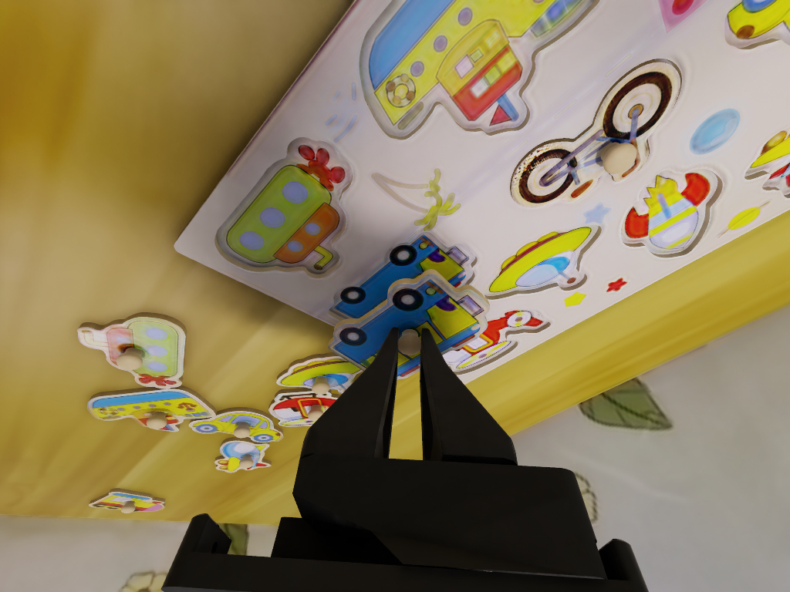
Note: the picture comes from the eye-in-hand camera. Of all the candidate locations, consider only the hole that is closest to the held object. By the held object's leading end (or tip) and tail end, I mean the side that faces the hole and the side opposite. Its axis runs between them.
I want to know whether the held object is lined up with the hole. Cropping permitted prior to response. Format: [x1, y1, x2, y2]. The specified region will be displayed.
[280, 140, 560, 420]
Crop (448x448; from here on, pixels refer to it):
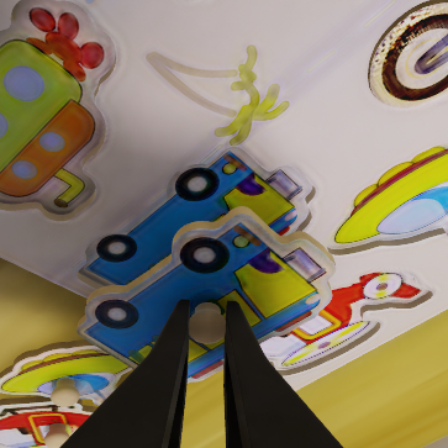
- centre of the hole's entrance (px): (199, 240)
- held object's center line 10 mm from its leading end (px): (205, 325)
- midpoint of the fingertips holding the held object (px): (207, 315)
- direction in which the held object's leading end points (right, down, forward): [0.04, -0.65, 0.76]
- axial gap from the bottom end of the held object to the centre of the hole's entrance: 23.5 mm
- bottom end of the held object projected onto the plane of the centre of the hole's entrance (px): (195, 247)
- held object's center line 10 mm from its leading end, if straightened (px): (211, 326)

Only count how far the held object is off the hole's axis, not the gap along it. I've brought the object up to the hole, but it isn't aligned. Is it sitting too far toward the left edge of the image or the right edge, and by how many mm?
The left edge, 1.8 mm

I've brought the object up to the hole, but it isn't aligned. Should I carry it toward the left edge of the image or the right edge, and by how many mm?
The right edge, 1.8 mm

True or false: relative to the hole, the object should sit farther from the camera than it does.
False

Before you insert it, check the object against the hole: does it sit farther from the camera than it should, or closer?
Farther

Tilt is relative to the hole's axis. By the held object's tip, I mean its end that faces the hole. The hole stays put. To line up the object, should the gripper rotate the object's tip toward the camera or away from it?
Rotate the tip 6° toward the camera.

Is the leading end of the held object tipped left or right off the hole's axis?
right

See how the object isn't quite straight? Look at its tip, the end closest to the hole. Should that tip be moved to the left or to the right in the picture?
Left
